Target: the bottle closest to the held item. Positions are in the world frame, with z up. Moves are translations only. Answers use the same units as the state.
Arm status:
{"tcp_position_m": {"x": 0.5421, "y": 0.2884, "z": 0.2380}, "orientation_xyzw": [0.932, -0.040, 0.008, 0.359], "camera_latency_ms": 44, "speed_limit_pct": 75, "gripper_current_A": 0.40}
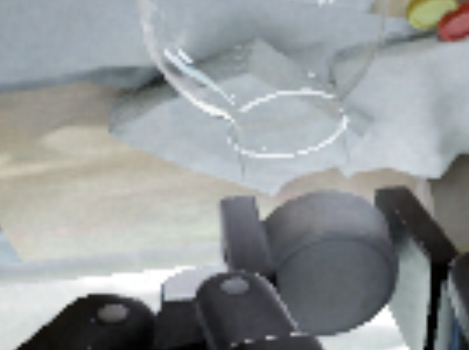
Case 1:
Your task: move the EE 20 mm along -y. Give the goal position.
{"x": 0.5421, "y": 0.2684, "z": 0.2380}
